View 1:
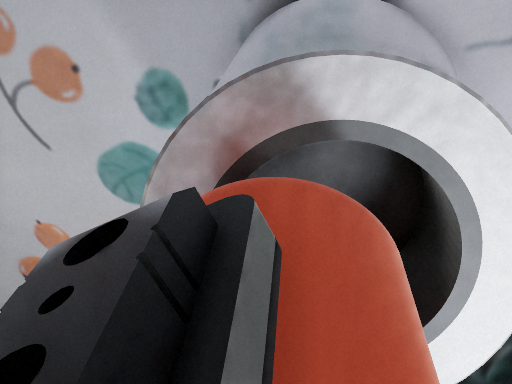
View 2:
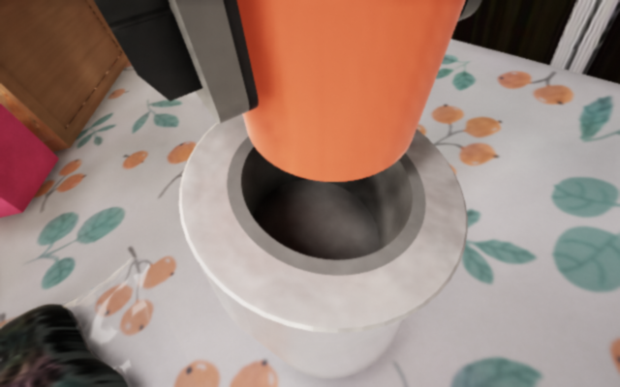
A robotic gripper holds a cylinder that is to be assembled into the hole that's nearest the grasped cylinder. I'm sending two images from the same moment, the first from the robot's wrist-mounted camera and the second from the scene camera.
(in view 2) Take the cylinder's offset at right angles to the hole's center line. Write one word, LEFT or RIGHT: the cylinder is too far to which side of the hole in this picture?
LEFT

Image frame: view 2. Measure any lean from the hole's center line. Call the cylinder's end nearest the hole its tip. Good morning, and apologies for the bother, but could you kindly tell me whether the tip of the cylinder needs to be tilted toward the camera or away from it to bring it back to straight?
Toward

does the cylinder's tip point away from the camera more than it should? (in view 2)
yes

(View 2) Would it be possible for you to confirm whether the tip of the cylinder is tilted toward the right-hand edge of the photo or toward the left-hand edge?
It is tilted toward the right-hand edge.

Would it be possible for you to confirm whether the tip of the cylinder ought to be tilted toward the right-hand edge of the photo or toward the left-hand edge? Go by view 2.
It ought to be tilted toward the left-hand edge.

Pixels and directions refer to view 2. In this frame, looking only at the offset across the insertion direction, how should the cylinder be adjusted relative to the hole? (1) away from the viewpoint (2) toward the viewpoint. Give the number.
2

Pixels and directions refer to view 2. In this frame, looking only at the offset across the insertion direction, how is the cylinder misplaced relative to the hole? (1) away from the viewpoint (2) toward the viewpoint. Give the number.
1
